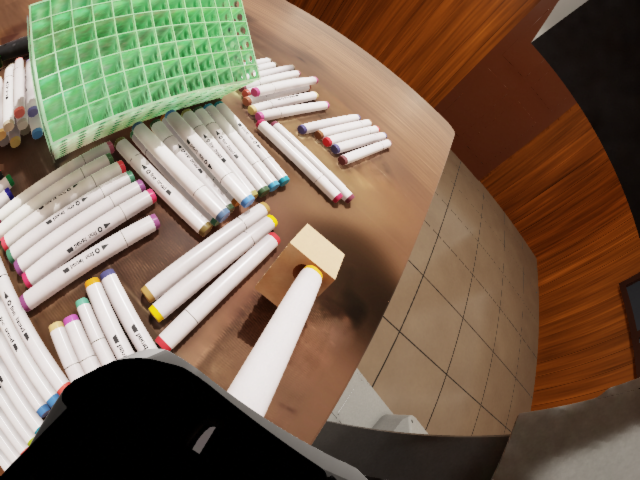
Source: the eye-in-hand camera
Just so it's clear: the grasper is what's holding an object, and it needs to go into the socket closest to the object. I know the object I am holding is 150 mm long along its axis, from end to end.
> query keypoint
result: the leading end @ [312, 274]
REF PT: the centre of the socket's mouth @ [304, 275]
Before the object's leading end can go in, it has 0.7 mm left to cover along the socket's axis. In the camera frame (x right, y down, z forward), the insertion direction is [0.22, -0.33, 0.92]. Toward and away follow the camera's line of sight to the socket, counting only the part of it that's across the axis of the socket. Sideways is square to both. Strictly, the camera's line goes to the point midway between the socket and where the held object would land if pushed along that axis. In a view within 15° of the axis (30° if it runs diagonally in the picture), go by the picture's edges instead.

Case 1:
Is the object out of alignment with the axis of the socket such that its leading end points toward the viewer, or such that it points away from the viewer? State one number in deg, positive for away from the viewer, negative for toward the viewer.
0
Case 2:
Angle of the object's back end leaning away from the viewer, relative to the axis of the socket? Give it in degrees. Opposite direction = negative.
0
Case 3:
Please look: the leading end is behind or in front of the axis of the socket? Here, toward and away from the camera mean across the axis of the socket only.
In front
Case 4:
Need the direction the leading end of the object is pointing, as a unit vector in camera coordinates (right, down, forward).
[0.21, -0.35, 0.91]
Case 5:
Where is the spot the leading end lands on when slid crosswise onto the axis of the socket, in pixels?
[304, 275]
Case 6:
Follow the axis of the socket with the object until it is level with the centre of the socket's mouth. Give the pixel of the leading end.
[312, 273]
